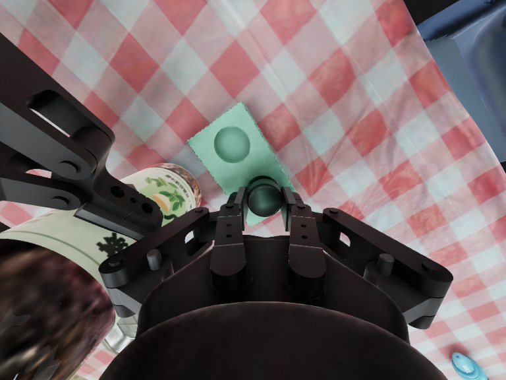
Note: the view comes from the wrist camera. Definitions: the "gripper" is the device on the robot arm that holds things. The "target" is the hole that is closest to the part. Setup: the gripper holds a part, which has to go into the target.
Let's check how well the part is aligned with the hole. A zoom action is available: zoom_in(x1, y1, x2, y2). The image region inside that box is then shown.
zoom_in(220, 150, 320, 250)
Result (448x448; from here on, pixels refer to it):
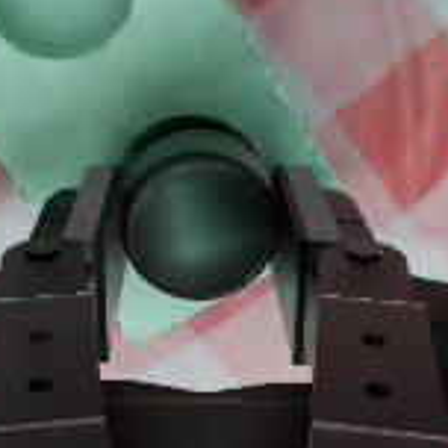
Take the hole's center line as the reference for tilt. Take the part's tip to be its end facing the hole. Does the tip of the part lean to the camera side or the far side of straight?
It leans to the far side, by 5°.
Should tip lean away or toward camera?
toward
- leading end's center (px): (198, 200)
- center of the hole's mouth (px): (190, 186)
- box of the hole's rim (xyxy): [116, 115, 265, 252]
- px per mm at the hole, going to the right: 4.9
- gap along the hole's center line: 0.003 m
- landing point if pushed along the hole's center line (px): (198, 194)
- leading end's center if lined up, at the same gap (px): (190, 192)
